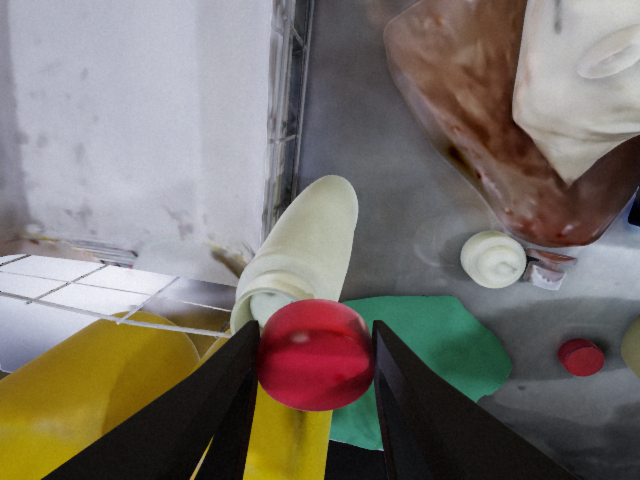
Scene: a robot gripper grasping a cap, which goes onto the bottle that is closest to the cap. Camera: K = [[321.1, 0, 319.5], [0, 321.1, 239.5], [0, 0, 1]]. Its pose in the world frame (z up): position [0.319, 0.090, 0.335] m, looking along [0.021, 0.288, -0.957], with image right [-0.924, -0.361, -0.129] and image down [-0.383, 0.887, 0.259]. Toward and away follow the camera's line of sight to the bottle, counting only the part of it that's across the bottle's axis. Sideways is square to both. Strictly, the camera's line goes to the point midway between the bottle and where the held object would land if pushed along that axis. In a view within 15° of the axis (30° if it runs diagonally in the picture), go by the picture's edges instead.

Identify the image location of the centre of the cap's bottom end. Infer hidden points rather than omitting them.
(316, 342)
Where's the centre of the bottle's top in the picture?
(270, 327)
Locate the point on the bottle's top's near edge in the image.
(284, 290)
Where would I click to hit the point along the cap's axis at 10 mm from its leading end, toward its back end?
(315, 365)
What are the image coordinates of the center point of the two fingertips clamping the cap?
(316, 334)
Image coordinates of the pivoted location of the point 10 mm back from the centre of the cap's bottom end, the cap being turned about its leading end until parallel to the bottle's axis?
(311, 359)
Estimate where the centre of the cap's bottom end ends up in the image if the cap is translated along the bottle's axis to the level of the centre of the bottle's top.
(318, 331)
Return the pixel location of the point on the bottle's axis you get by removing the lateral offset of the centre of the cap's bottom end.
(265, 337)
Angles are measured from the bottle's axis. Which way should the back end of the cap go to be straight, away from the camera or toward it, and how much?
Toward the camera, 9 degrees.
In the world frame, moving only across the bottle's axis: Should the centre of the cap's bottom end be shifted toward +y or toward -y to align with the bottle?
+y
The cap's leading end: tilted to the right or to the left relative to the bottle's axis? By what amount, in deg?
11° left
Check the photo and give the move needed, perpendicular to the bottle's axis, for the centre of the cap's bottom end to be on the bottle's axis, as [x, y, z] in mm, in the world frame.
[17.1, 6.4, 0.0]
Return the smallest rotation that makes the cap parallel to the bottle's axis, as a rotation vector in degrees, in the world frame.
[8, 11, 0]
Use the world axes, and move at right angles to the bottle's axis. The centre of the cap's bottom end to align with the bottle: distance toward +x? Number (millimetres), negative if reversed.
17
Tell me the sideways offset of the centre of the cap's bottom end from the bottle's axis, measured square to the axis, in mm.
18
